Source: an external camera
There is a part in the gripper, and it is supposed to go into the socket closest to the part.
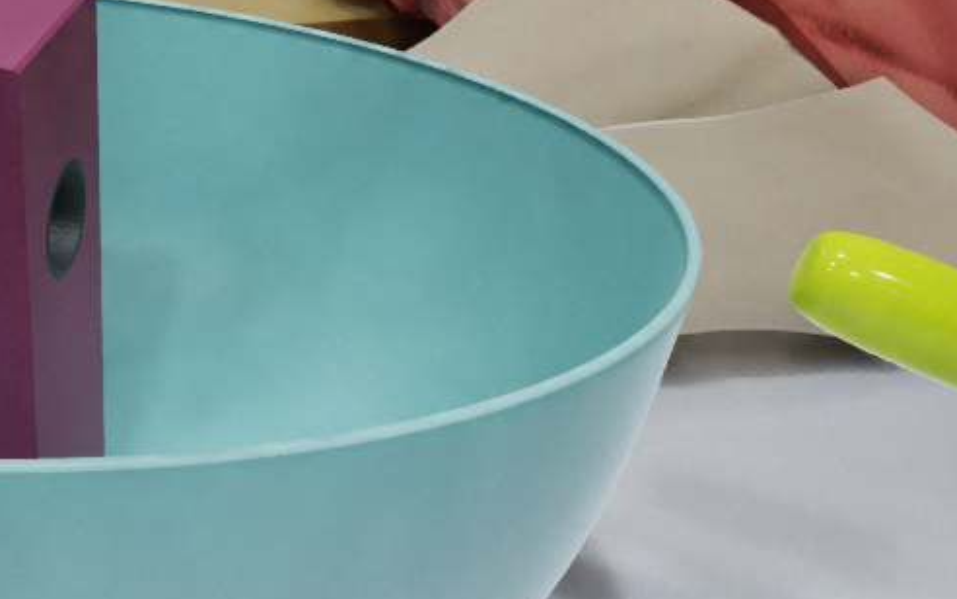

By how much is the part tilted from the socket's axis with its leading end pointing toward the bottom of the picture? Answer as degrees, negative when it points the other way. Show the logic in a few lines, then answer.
Leading end at (803, 265)
10 mm back along its center line: (892, 302)
If it were straight, that would be at (900, 279)
The difference has a component of 24.3 px toward the bottom of the picture
At about 9.34 px/mm, that's 24.3 / 9.34 = 2.6 mm
Its rear end leans asin(2.6 / 10) = 15° that way, so its leading end points toward the top of the picture
=> -15
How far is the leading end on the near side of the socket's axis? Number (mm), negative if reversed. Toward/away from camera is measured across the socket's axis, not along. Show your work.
Leading end at (803, 265), socket at (66, 219)
Gap along the axis ≈ 84.7 mm
Pushed straight in, it lands at (58, 160)
Its miss has a component of 16.5 px to the near side
Scale that way ≈ 2.46 px/mm
Offset = 16.5 / 2.46 = 6.7 mm
=> 6.7
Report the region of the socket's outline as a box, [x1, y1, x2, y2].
[49, 167, 83, 271]
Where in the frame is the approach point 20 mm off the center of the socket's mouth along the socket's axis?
(223, 243)
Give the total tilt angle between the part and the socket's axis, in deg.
15
